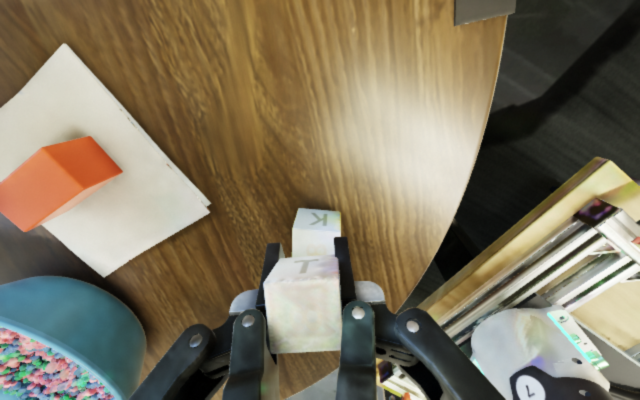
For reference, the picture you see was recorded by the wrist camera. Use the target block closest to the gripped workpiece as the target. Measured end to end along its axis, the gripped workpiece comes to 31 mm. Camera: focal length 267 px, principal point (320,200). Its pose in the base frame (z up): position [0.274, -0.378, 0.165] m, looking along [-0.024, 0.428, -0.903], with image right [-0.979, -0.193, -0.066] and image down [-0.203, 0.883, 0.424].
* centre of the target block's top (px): (315,250)
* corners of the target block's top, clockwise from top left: (291,228), (341,232), (337,271), (291,267)
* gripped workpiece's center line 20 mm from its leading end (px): (306,303)
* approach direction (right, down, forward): [0.07, -0.42, 0.90]
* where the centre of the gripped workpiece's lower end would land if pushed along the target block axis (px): (316,245)
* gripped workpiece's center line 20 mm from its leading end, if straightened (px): (306,317)
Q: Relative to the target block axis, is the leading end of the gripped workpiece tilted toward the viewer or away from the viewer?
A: away
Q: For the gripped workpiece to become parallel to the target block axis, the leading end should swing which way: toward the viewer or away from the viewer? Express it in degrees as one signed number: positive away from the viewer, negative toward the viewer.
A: -20
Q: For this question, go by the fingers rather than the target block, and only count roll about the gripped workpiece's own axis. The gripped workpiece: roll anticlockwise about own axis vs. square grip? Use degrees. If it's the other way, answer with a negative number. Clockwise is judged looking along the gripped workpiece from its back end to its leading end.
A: -1
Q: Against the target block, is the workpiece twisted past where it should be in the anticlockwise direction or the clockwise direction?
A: anticlockwise
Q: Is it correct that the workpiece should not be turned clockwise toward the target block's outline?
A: No
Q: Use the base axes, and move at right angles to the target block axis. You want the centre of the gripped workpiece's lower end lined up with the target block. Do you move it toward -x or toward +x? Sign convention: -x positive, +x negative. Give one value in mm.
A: 0
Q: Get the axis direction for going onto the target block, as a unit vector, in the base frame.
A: [0.00, 0.00, -1.00]
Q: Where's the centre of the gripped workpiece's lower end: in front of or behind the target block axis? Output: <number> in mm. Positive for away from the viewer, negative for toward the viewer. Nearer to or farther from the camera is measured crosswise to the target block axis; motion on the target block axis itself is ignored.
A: -4
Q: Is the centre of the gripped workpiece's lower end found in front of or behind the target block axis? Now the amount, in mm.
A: 4 mm in front
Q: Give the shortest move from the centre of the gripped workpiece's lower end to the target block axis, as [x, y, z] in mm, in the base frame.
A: [-0.2, 3.9, 0.0]
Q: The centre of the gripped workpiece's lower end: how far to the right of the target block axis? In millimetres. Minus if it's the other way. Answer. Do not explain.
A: 0
